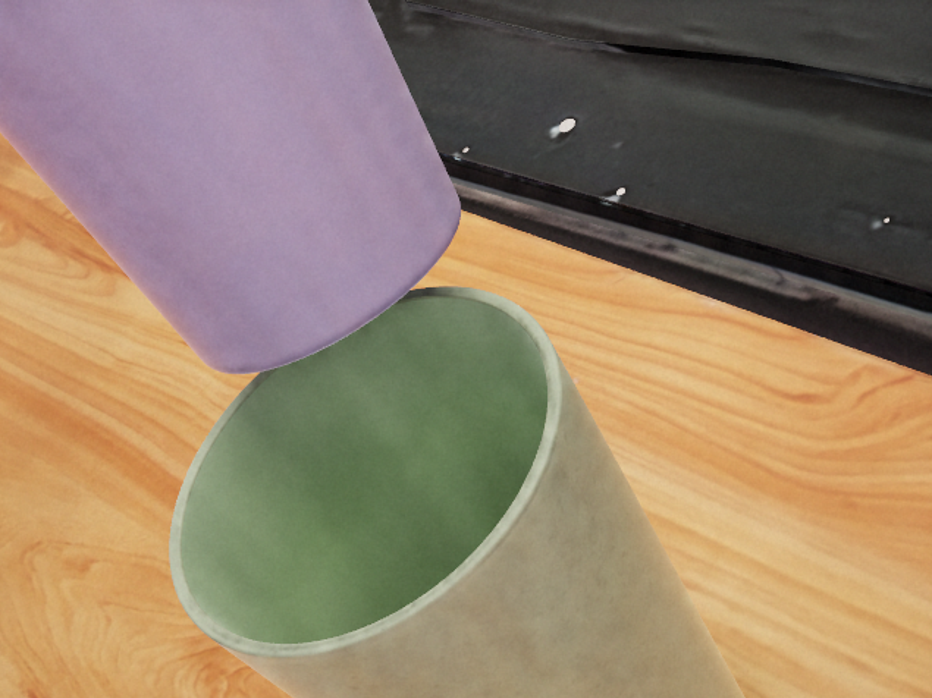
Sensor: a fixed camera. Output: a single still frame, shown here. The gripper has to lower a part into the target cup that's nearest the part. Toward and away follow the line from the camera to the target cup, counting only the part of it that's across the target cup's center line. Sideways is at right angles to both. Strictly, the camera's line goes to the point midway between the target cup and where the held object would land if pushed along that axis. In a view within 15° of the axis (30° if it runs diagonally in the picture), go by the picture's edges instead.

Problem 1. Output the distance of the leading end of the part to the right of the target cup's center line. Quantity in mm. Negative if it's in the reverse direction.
18.9
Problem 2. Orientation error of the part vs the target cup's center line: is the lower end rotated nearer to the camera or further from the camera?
Nearer
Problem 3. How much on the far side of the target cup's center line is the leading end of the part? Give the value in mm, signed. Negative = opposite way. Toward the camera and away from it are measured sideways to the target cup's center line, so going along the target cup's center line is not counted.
32.5
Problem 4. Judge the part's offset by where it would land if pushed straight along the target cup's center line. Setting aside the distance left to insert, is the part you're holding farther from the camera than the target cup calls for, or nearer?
Farther
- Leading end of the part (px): (334, 283)
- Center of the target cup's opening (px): (357, 460)
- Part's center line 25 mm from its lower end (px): (268, 183)
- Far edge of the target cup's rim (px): (279, 362)
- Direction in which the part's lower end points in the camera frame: [0.49, 0.77, 0.41]
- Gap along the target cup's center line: 12.6 mm
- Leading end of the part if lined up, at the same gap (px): (323, 421)
